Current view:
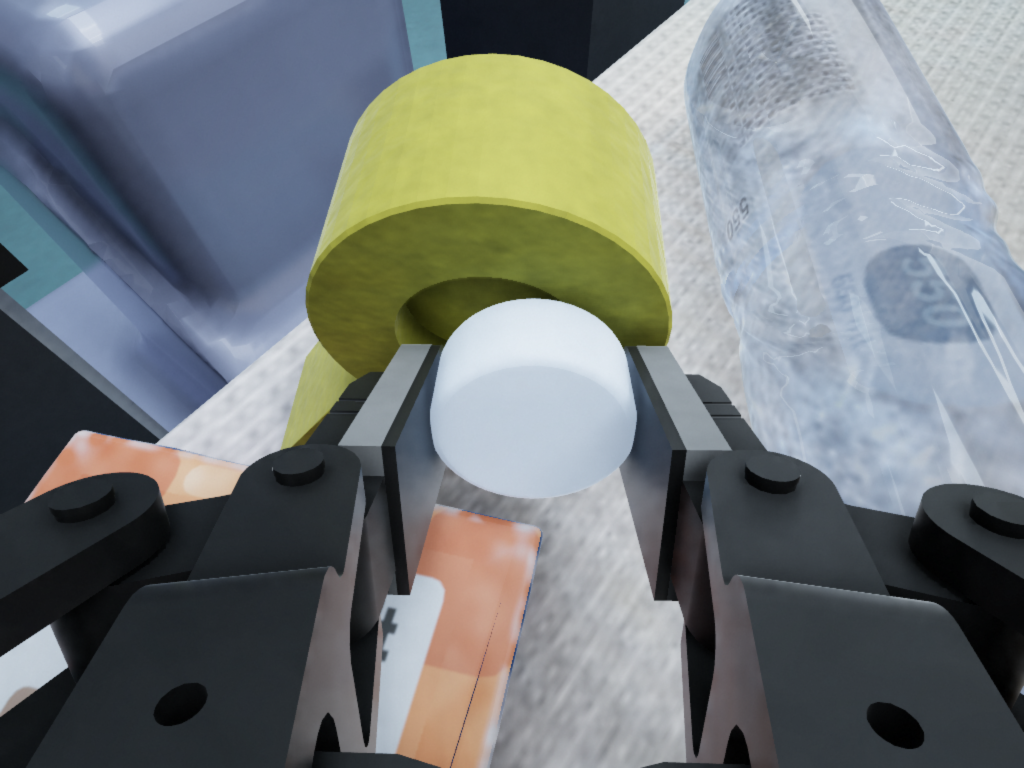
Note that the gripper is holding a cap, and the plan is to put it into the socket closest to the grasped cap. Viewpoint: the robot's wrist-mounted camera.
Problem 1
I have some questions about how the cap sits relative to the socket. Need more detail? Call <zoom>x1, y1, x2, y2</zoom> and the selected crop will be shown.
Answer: <zoom>290, 100, 790, 600</zoom>
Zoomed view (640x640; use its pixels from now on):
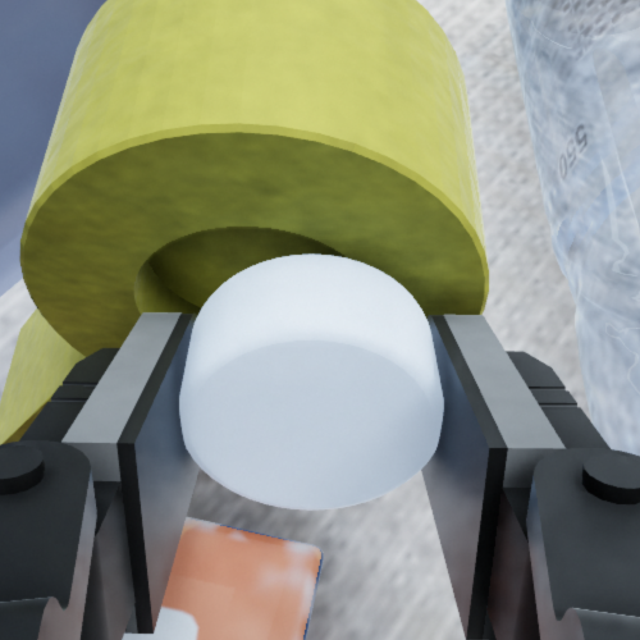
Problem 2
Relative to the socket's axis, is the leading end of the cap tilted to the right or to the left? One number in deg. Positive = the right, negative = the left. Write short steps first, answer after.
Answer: Leading end at (310, 350)
10 mm back along its center line: (310, 403)
If it were straight, that would be at (308, 416)
The difference has a component of 0.6 px to the right
At about 8.01 px/mm, that's 0.6 / 8.01 = 0.1 mm
Its rear end leans asin(0.1 / 10) = 1° that way, so its leading end points to the left
Final answer: -1
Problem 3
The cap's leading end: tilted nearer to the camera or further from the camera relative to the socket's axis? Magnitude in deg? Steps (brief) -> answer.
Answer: If it were straight, the cap would be seen about 58° from end-on
It's seen about 41° from end-on
Its rear end leans 58 - 41 = 17° nearer to the camera, so its leading end points further from the camera
Final answer: 17° further
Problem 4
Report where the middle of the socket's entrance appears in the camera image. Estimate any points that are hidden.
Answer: (254, 307)
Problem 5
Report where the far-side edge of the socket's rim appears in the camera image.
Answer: (254, 368)
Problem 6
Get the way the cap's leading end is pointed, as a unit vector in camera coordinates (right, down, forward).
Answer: [0.03, -0.67, 0.74]
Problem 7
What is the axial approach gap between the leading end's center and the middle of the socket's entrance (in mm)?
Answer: 6.4
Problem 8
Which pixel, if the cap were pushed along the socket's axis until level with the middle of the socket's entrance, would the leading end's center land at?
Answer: (312, 310)
